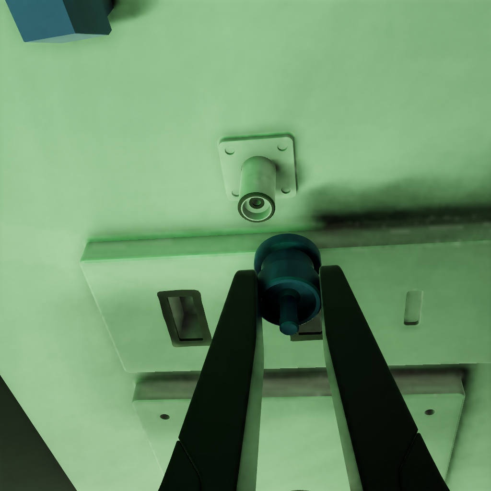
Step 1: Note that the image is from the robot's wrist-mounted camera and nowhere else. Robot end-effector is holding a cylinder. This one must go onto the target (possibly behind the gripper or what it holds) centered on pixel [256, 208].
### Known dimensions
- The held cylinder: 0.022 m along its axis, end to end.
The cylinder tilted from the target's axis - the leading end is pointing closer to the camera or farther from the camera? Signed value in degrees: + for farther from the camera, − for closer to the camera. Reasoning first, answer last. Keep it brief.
Leading end at (287, 258)
20 mm back along its center line: (288, 321)
If it were straight, that would be at (287, 328)
The difference has a component of 6.9 px closer to the camera
At about 3.36 px/mm, that's 6.9 / 3.36 = 2.1 mm
Its back end leans asin(2.1 / 20) = 6° that way, so its leading end points farther from the camera
=> 6
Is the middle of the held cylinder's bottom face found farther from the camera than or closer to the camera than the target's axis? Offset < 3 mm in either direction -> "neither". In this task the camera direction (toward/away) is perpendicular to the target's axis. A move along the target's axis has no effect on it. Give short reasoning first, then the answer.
Leading end at (287, 258), target at (256, 208)
Gap along the axis ≈ 7.2 mm
Pushed straight on, it lands at (287, 237)
Its miss has a component of 27.8 px farther from the camera
Scale that way ≈ 3.4 px/mm
Offset = 27.8 / 3.4 = 8.2 mm
=> farther
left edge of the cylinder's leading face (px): (254, 258)
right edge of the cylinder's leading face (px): (320, 259)
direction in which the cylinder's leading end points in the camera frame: [0.05, -0.59, 0.81]
